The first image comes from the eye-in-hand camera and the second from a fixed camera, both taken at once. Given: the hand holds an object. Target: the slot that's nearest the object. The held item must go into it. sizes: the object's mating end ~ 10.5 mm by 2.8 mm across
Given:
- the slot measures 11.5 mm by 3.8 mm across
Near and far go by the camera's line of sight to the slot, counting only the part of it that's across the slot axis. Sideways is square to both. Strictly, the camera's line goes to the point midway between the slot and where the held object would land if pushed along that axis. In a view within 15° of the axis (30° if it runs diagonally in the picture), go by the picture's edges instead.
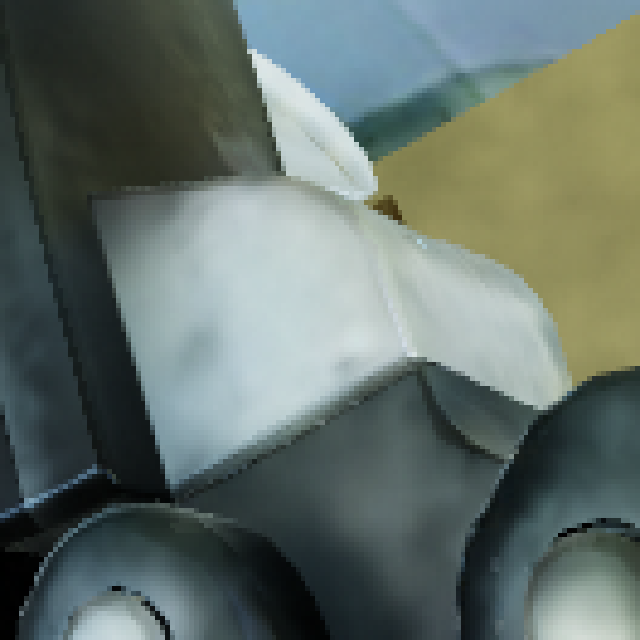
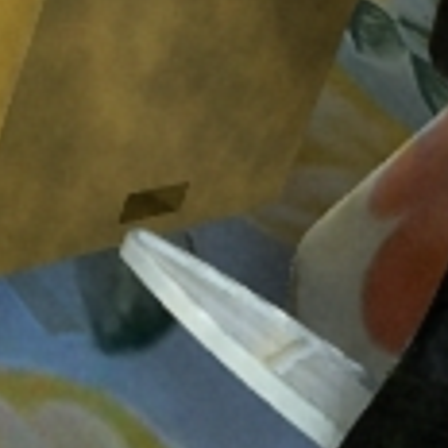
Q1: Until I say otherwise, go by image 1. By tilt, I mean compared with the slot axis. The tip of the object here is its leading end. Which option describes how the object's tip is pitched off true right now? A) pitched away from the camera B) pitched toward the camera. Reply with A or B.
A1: B

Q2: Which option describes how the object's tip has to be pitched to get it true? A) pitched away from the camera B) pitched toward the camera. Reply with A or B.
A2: A

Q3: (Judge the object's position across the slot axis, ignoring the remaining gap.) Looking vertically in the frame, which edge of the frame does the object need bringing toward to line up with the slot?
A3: The bottom edge

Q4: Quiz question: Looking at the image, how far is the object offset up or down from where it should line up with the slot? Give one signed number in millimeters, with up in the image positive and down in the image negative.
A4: +5.1 mm

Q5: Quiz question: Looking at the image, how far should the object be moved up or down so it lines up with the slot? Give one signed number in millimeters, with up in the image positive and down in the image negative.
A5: -5.1 mm
